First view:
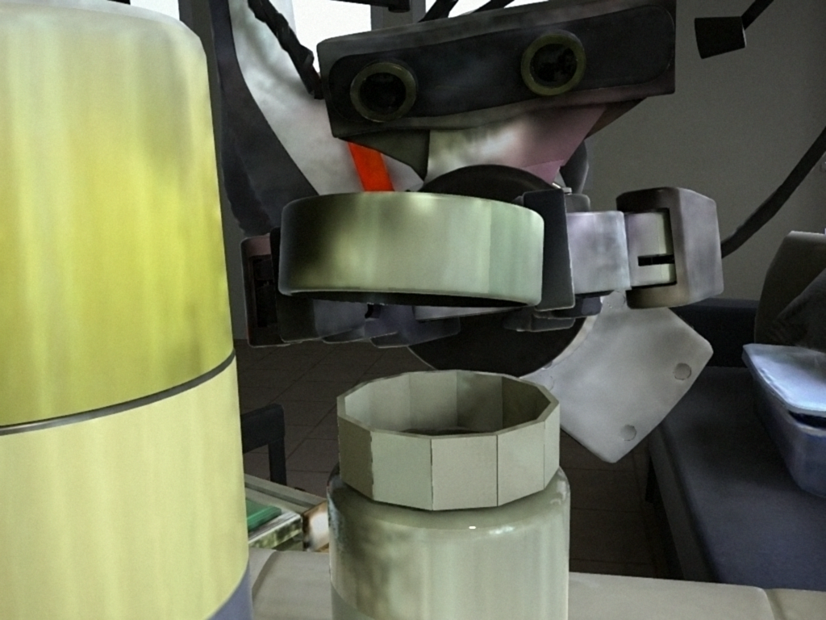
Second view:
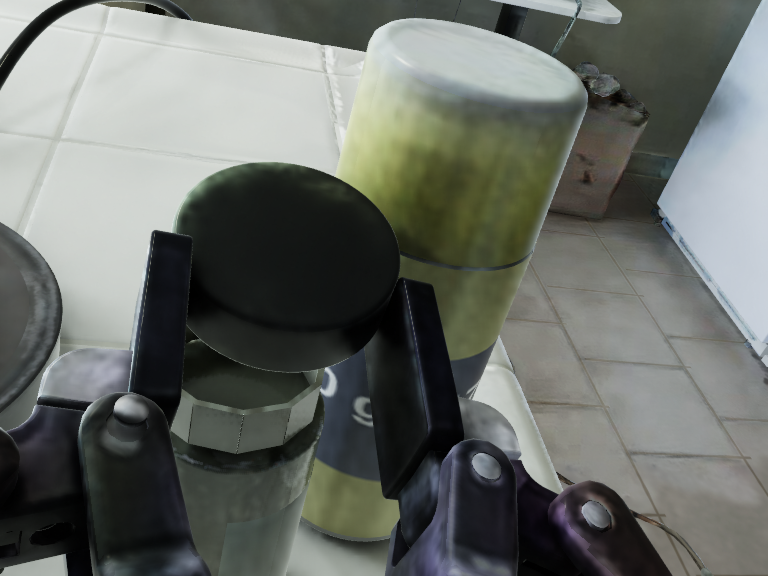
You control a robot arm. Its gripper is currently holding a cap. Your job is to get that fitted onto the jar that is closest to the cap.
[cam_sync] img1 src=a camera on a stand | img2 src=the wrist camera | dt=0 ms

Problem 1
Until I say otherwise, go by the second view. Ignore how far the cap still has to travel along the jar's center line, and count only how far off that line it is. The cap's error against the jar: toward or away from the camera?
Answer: Away
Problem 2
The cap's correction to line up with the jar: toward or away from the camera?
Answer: Toward
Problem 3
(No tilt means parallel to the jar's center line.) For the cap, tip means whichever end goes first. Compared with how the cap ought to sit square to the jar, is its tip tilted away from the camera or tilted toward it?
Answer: Away from the camera
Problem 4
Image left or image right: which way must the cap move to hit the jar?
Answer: Image left
